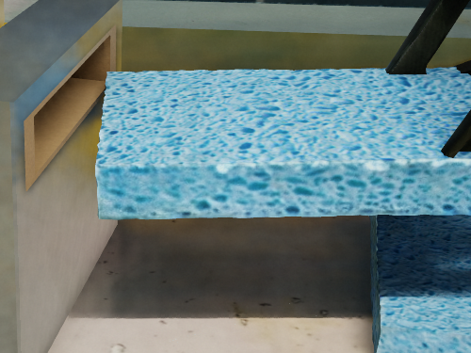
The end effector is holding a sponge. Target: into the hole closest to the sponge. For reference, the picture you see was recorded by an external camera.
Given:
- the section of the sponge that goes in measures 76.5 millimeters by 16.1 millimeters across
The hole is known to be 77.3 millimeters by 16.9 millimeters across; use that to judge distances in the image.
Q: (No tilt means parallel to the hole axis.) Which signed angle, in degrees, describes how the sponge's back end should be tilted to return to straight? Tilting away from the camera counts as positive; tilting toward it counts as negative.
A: -12°

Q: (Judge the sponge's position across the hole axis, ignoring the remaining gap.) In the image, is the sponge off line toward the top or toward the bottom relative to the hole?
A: Toward the bottom

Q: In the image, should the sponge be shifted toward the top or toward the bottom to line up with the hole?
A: Toward the top

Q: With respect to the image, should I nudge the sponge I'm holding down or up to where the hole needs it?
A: up

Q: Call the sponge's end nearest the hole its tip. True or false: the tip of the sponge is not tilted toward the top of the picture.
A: True

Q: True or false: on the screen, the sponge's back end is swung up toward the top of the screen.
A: True

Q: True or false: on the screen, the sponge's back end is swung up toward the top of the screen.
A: True
